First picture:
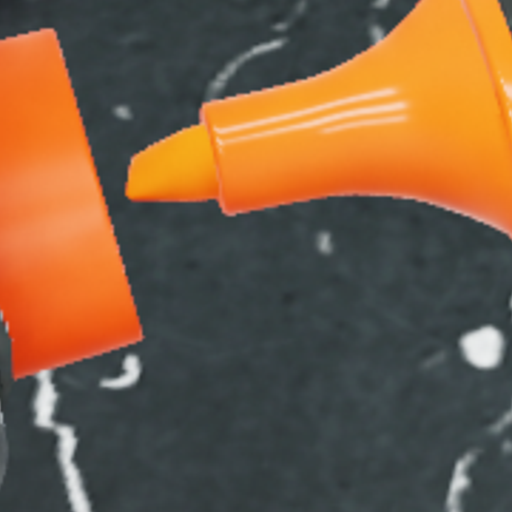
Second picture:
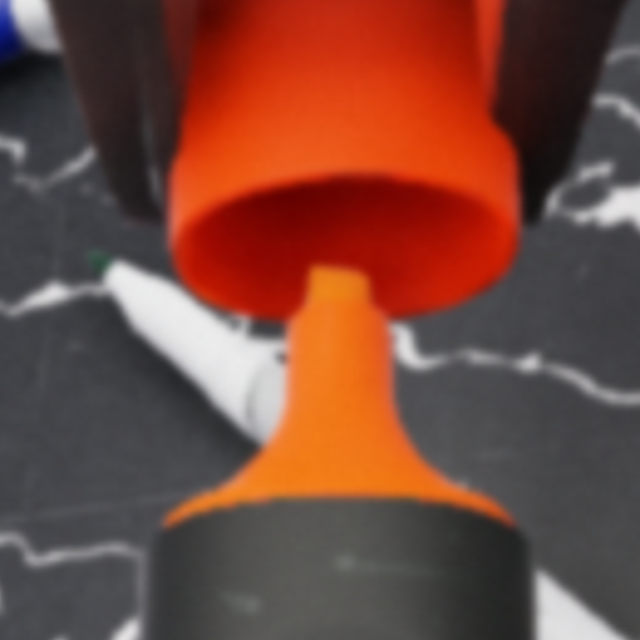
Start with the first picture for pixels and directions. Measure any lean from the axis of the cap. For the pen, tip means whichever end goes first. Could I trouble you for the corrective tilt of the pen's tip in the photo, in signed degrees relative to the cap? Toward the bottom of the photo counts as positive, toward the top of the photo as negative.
+3°
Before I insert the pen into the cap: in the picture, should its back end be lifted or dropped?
Lifted
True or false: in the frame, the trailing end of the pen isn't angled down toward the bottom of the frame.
False
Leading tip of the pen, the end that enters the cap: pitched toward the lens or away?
Toward the lens
